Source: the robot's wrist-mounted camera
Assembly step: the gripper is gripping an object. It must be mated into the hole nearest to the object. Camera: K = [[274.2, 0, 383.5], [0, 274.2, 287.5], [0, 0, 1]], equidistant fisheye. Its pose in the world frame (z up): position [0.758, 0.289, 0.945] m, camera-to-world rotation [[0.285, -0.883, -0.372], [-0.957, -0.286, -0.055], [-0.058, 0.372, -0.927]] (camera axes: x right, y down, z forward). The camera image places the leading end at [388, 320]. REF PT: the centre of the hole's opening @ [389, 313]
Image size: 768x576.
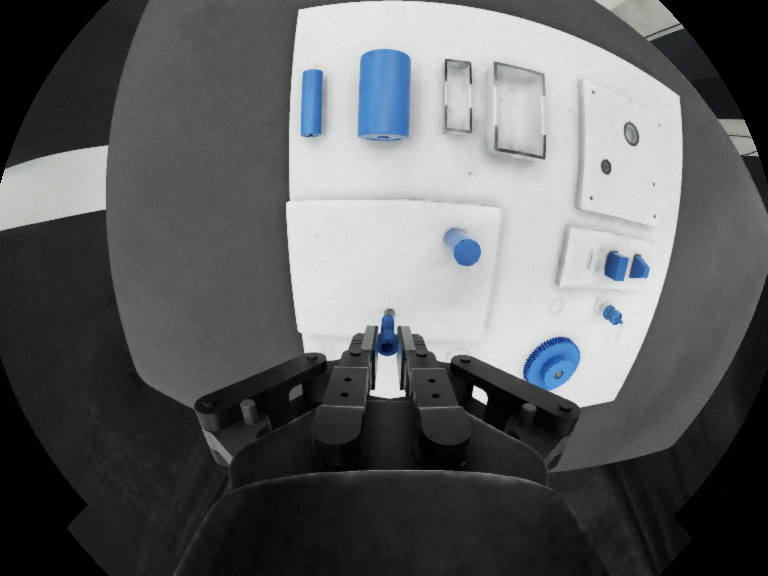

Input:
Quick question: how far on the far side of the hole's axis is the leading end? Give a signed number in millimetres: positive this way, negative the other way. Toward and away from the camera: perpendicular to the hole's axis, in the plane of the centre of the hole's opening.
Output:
-9
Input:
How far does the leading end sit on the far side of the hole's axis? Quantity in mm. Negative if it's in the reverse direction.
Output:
-9
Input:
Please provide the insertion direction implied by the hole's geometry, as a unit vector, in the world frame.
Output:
[0.00, 0.00, -1.00]
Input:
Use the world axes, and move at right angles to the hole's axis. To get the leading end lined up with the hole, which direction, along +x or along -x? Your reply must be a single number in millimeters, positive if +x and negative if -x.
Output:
-9
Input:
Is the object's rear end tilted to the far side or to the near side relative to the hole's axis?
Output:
far side
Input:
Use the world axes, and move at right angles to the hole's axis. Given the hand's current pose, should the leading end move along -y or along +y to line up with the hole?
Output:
-y
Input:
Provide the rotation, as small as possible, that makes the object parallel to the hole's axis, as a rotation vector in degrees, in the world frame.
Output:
[-3, 4, 0]
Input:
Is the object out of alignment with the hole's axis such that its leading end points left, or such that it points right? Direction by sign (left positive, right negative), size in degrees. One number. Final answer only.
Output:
2
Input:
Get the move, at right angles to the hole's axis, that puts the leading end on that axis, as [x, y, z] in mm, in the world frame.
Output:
[-8.7, -2.8, 0.0]
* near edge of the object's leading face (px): [388, 314]
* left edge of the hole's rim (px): [383, 313]
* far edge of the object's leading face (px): [387, 325]
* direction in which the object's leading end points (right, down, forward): [0.03, -0.45, 0.89]
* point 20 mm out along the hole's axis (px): [388, 327]
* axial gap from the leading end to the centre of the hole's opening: 26 mm
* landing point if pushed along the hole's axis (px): [389, 302]
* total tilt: 5 deg
